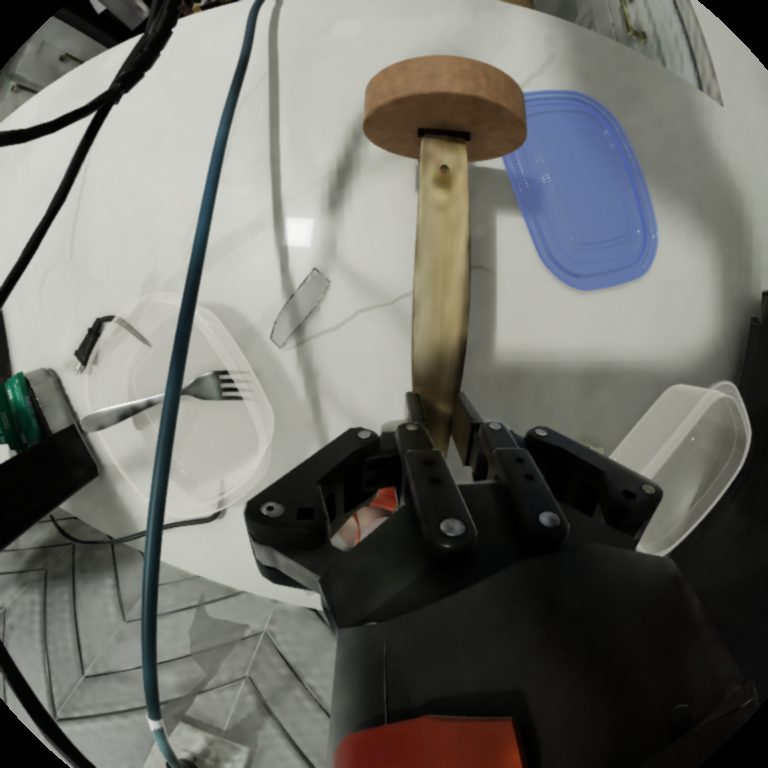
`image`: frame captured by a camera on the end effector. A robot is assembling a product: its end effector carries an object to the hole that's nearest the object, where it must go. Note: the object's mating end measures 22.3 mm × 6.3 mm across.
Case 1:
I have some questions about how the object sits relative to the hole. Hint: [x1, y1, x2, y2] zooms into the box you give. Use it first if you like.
[340, 100, 530, 290]
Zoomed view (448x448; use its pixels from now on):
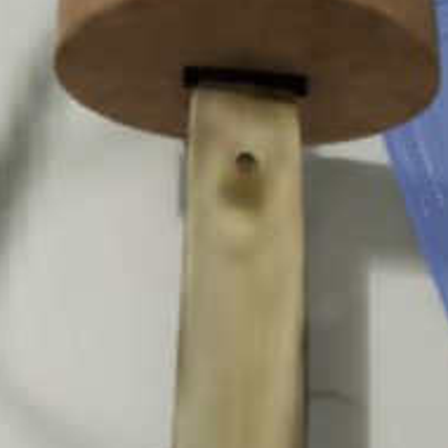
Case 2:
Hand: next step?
Twist the object 5° counterclockwise, as seen from its rear end. Then push it straight in.
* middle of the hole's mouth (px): x=247, y=80
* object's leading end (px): x=244, y=88
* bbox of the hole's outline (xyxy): [182, 65, 315, 97]
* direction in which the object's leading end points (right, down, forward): [0.06, -0.97, -0.25]
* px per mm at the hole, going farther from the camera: 2.0
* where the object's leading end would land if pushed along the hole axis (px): x=245, y=79
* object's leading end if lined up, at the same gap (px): x=247, y=89
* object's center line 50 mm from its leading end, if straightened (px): x=240, y=308
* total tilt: 1°
